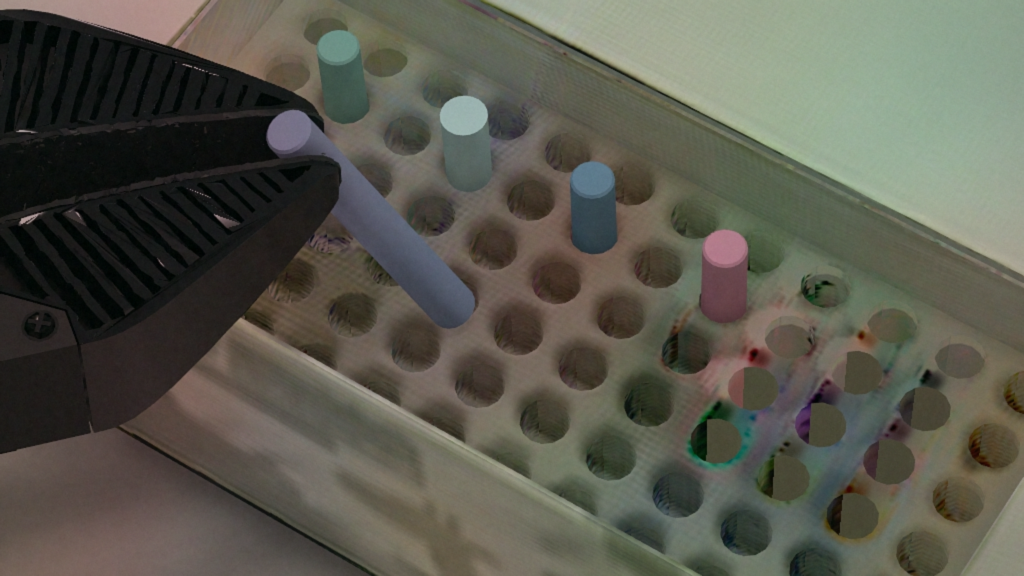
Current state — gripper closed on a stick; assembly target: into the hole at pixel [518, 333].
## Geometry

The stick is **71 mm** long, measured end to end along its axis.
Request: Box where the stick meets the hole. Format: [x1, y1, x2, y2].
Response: [330, 180, 640, 490]
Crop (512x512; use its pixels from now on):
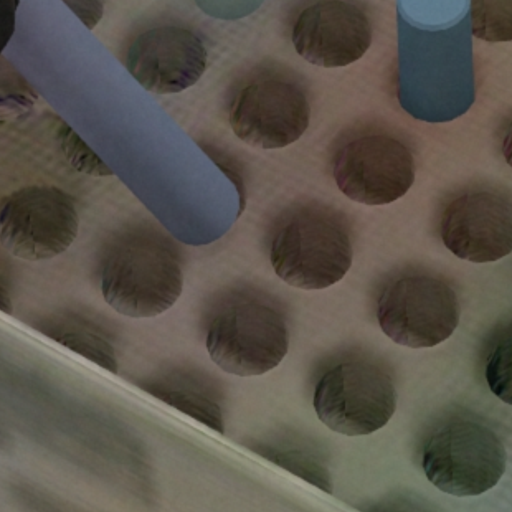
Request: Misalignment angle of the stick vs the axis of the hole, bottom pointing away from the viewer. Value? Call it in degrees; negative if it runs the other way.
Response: 5
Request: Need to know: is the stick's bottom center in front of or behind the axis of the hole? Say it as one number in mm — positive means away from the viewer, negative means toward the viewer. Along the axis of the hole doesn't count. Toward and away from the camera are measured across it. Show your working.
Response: Bottom at [202, 208], hole at [311, 254]
Gap along the axis ≈ 2.6 mm
Pushed straight in, it lands at [203, 221]
Its miss has a component of 42.3 px away from the viewer
Scale that way ≈ 7.96 px/mm
Offset = 42.3 / 7.96 = 5.3 mm
Final answer: 5.3
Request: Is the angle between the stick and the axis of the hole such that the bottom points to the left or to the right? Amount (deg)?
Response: 19° right
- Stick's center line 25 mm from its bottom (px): [112, 112]
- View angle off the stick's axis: 33°
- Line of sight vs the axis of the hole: 31°
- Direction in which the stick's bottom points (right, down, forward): [0.36, 0.40, 0.84]
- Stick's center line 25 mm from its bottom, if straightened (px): [188, 83]
